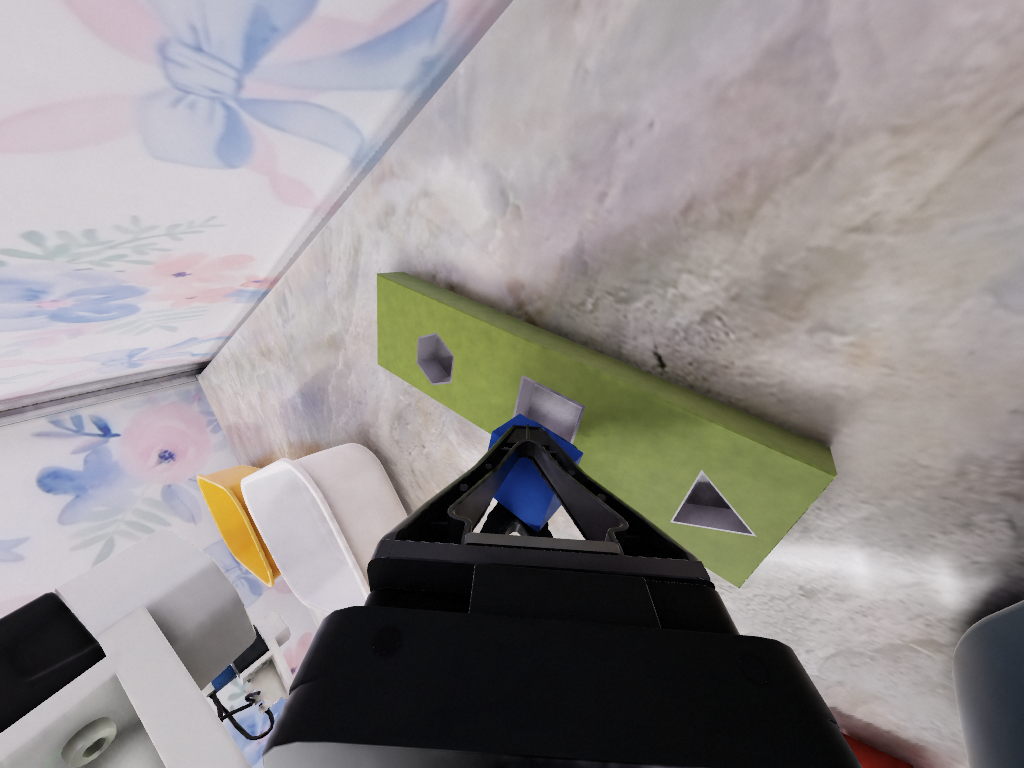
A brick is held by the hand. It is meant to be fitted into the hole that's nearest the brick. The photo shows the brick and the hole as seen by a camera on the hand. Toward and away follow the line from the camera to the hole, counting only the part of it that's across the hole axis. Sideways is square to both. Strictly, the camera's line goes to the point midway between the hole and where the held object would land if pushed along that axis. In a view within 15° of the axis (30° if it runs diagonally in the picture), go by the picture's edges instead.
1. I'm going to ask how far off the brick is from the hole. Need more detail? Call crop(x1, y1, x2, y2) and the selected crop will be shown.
crop(490, 320, 720, 550)
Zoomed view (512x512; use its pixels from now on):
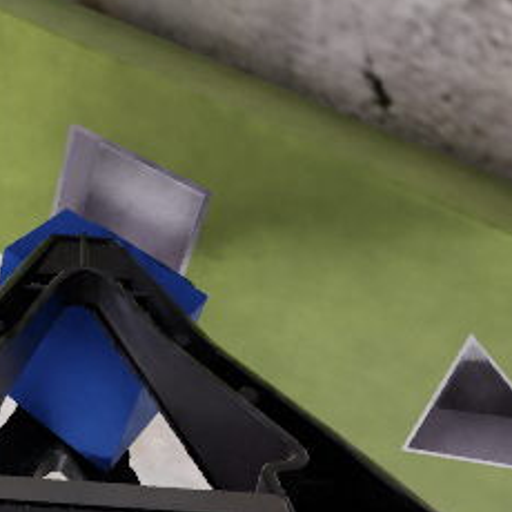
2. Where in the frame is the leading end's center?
x=124, y=300
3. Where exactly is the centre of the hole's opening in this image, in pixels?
x=119, y=222
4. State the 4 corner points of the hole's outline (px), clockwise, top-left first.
x=75, y=129, x=205, y=194, x=164, y=314, x=48, y=245
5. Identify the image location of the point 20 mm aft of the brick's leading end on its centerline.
x=68, y=351
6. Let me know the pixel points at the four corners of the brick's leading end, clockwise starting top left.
x=87, y=215, x=203, y=286, x=162, y=384, x=58, y=311
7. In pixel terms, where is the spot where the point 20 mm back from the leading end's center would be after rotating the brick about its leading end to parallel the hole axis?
x=69, y=350
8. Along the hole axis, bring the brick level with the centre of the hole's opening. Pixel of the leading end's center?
x=165, y=262
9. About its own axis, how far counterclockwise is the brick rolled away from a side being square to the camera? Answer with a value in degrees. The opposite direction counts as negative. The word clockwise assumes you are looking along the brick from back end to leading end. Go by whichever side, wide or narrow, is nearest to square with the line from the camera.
21
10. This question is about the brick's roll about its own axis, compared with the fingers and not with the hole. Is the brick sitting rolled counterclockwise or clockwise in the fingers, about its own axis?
Clockwise
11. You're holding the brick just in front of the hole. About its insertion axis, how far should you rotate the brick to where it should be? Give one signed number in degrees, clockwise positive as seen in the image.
-3°
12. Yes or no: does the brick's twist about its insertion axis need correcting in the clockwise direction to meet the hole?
No
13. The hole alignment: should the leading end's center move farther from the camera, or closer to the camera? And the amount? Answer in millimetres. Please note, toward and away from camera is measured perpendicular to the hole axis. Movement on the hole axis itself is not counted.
Farther, 2.7 mm
